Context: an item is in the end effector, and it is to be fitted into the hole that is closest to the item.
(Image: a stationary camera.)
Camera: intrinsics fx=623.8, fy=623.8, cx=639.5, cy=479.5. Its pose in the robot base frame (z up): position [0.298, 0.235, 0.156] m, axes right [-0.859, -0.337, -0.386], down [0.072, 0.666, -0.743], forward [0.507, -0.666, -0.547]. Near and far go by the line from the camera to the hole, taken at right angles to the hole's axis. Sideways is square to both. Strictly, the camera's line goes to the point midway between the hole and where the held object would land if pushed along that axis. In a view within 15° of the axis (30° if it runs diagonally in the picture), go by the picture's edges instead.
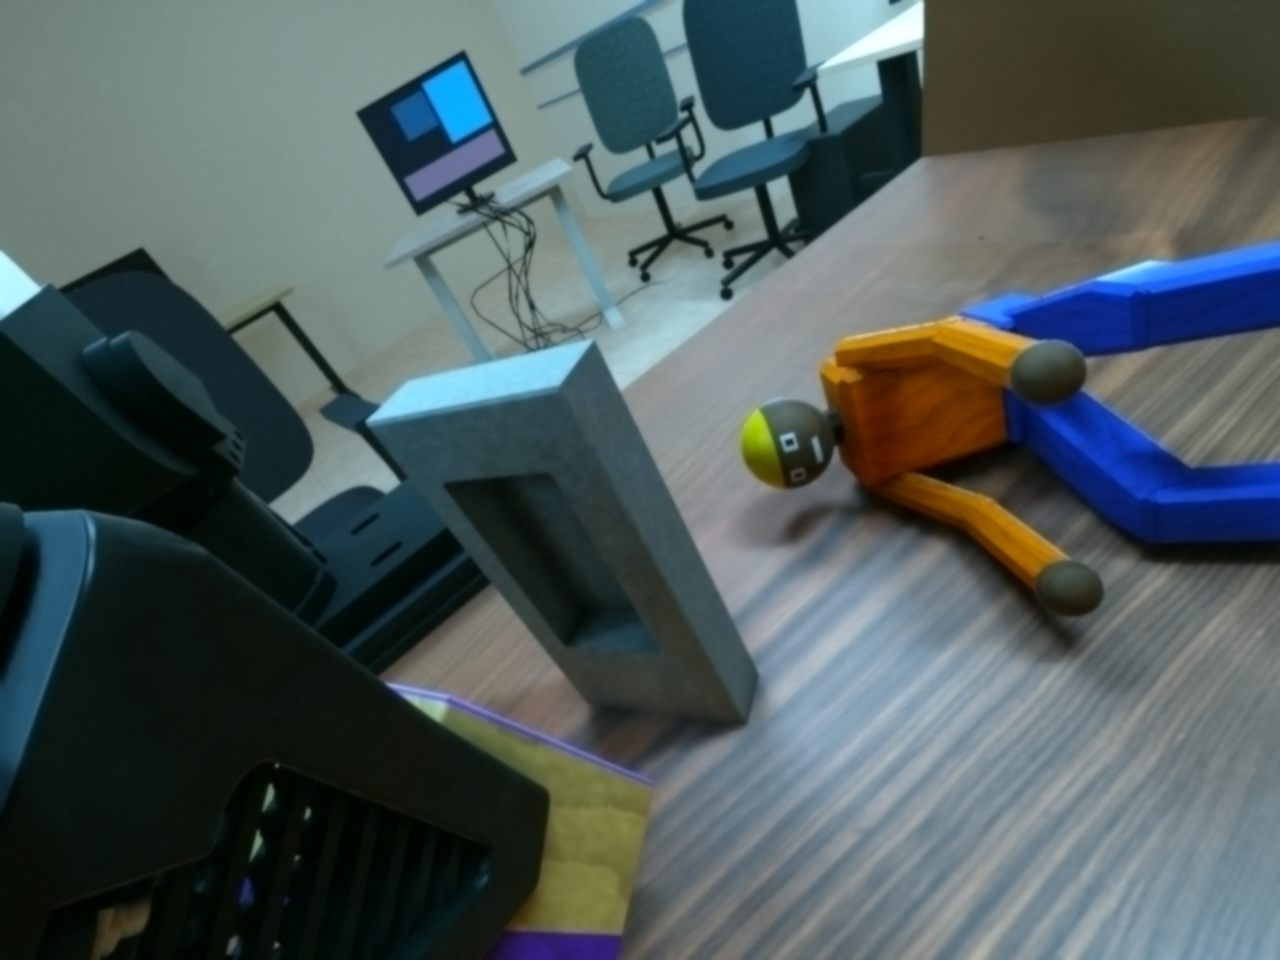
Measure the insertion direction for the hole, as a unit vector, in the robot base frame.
[0.00, -1.00, 0.00]
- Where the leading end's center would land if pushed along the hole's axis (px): [597, 558]
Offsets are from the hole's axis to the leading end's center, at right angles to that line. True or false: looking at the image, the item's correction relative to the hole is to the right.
False
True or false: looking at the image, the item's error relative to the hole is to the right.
True
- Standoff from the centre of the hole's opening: 43.4 mm
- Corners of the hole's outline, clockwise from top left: [440, 482], [549, 471], [663, 654], [564, 646]
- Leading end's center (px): [509, 732]
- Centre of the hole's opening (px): [558, 573]
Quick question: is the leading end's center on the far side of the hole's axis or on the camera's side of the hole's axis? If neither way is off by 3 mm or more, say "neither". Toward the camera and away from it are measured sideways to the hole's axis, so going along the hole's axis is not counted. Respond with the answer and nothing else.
Camera's side
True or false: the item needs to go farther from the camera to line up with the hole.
True
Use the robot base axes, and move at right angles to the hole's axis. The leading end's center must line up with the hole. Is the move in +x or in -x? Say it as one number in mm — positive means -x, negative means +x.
-14.7
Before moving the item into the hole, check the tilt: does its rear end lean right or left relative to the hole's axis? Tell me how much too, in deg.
Right, 9°
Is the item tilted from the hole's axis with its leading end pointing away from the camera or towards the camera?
Towards
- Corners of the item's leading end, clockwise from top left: [319, 668], [450, 695], [658, 783], [543, 754]
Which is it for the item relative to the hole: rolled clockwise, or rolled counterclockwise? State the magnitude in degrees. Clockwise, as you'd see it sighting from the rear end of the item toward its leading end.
0°
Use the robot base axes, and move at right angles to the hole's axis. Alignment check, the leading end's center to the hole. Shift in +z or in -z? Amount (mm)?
-z, 5.4 mm
